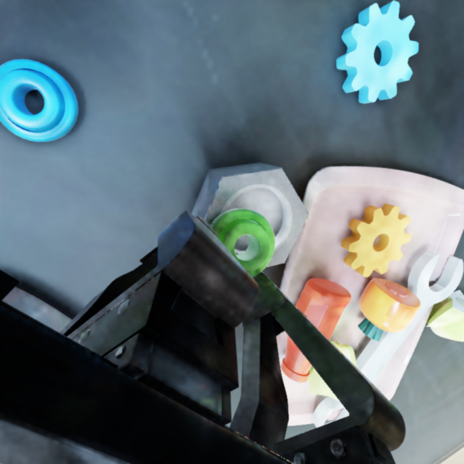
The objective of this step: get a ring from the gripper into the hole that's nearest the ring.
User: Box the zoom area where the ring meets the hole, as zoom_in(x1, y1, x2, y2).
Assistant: zoom_in(120, 150, 300, 330)
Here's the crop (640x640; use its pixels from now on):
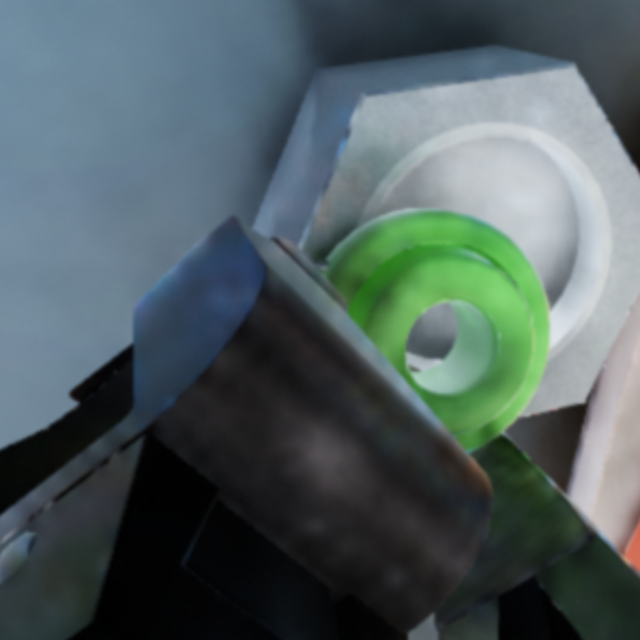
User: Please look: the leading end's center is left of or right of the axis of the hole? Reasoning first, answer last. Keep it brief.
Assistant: Leading end at [417, 331], hole at [484, 262]
Gap along the axis ≈ 8.6 mm
Pushed straight in, it lands at [400, 311]
Its miss has a component of 84.0 px left
Scale that way ≈ 6.37 px/mm
Offset = 84.0 / 6.37 = 13.2 mm
Answer: Left
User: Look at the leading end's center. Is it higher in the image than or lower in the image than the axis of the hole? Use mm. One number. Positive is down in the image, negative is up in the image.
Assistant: 6.4
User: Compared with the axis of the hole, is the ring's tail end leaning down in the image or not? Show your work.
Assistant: Leading end at [417, 331]
10 mm back along its center line: [443, 344]
If it were straight, that would be at [439, 357]
The difference has a component of 12.2 px up in the image
At about 7.05 px/mm, that's 12.2 / 7.05 = 1.7 mm
Its tail end leans asin(1.7 / 10) = 10° that way, so its leading end points down in the image
Answer: No
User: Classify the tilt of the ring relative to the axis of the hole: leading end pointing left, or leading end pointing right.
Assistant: Left
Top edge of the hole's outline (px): [488, 133]
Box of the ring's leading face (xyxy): [297, 207, 528, 448]
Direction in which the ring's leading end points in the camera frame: [-0.32, -0.14, 0.94]
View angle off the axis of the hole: 27°
